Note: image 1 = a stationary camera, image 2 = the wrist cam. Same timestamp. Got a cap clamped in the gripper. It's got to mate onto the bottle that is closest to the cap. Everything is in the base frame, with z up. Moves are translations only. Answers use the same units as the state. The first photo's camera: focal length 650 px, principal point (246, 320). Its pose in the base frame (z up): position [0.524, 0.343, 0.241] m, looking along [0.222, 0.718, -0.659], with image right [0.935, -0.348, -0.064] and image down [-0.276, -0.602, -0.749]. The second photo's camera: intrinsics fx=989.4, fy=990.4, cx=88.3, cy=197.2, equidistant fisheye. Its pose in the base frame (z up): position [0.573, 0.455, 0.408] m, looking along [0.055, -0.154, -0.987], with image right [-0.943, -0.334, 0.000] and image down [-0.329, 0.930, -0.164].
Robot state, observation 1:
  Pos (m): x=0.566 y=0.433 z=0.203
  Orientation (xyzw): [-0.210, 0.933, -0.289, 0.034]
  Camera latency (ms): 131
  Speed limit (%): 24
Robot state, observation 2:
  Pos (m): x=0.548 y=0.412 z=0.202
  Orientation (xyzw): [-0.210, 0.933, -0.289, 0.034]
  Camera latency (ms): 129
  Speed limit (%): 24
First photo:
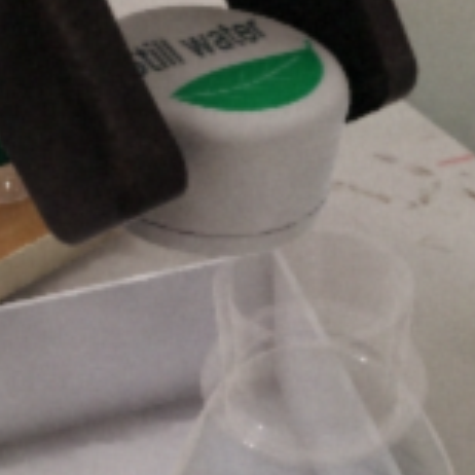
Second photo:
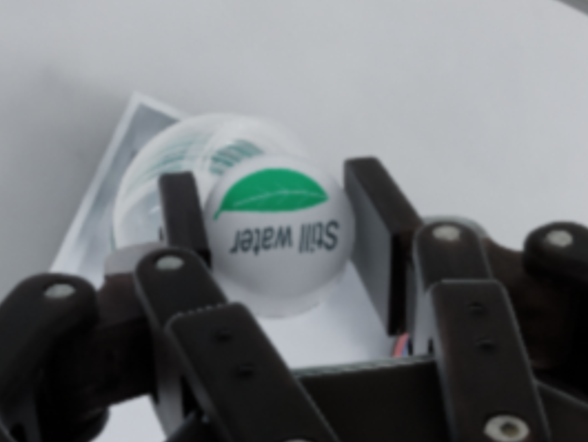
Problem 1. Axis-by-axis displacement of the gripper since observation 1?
x=-0.018 y=-0.021 z=-0.001
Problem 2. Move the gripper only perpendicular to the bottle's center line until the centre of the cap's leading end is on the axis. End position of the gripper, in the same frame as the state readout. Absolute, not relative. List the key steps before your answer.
Now at x=0.548 y=0.412 z=0.202
Move by x=0.008 y=-0.017 z=0.000
x: 0.548 + 0.008 = 0.556
y: 0.412 - 0.017 = 0.395
z: 0.202 + 0.000 = 0.202
Answer: x=0.556 y=0.395 z=0.202
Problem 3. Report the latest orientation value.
[-0.210, 0.933, -0.289, 0.034]
